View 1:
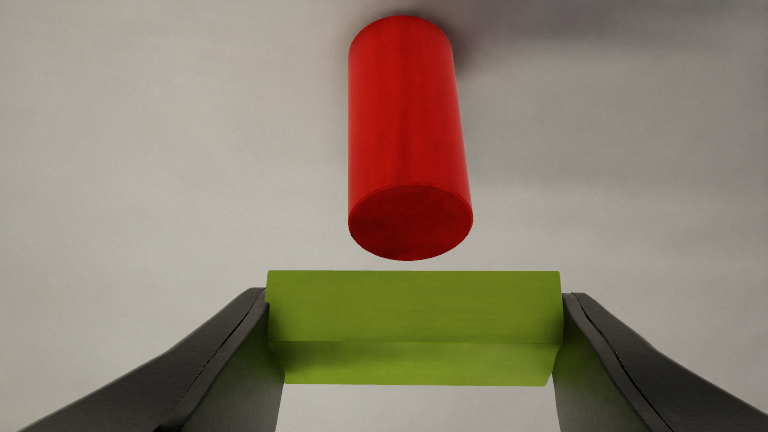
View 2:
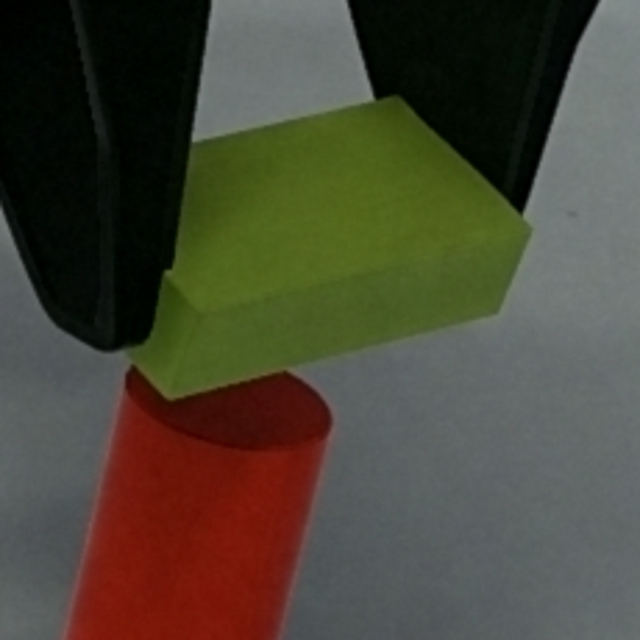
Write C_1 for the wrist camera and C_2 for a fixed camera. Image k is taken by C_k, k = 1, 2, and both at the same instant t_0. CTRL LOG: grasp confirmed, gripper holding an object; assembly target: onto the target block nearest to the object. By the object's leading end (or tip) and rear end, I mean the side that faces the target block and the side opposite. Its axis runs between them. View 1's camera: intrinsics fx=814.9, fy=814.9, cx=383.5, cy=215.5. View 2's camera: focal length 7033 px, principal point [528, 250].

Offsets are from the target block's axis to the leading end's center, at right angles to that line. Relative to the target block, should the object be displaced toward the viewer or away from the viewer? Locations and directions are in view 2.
Away from the viewer
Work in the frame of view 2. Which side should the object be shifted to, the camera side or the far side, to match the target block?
The far side, 1.9 mm.
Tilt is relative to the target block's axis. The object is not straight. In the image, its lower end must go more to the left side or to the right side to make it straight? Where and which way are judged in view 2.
right
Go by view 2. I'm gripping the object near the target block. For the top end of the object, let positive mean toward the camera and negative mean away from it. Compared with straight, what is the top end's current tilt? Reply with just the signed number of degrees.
11
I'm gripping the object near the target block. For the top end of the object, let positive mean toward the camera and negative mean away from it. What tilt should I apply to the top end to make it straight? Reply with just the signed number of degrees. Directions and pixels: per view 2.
-11
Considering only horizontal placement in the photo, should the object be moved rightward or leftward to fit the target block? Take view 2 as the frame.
It should be moved leftward.
